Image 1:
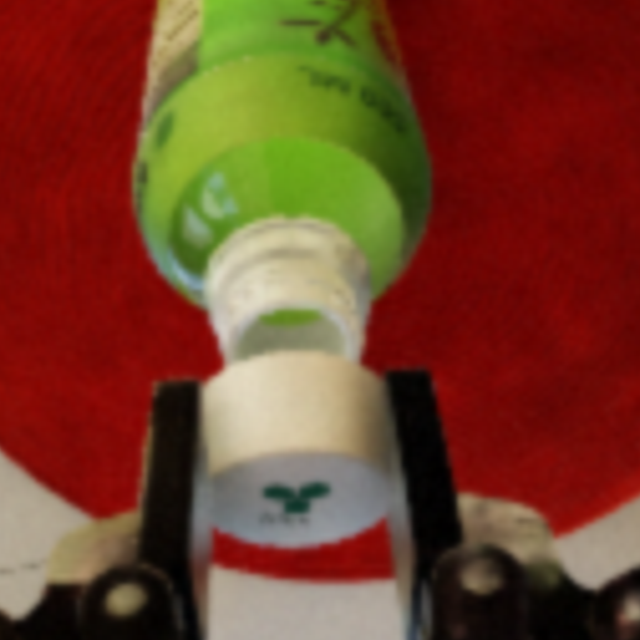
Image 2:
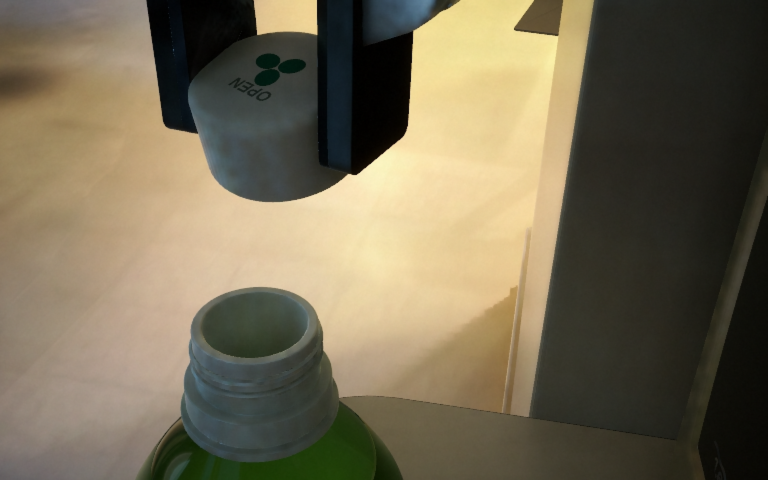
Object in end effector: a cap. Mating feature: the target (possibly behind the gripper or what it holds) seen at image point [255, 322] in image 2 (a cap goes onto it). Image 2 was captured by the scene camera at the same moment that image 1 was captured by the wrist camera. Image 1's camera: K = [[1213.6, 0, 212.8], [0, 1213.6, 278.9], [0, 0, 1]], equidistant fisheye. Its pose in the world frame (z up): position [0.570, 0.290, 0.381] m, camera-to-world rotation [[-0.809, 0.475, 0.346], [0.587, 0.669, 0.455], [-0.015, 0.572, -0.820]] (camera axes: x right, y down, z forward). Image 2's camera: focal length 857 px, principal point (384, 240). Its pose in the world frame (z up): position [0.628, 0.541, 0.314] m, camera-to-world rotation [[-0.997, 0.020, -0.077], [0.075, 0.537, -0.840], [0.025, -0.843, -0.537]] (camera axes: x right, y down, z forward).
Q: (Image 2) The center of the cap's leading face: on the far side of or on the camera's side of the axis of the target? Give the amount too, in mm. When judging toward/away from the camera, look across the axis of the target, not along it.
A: 12 mm to the far side

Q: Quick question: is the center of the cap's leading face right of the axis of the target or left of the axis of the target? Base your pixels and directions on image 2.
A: right

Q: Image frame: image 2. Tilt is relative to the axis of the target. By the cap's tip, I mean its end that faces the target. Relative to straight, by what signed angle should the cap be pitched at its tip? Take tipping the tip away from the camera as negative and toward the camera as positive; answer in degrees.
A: +13°

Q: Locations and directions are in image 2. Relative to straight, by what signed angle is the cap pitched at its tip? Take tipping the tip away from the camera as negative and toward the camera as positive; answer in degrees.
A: -13°

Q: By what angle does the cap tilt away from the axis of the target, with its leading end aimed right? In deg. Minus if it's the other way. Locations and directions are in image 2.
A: 9

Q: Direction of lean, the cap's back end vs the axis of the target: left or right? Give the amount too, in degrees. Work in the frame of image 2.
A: 9° left
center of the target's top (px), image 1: (292, 354)
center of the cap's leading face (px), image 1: (292, 404)
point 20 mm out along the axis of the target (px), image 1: (296, 428)
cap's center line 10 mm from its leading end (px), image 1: (295, 460)
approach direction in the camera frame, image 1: [0.02, -0.57, 0.82]
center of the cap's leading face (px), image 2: (287, 150)
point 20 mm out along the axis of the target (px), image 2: (248, 236)
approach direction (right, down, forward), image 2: [-0.02, 0.84, 0.54]
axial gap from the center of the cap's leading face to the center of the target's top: 31 mm
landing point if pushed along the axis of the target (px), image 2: (293, 283)
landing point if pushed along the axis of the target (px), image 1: (286, 288)
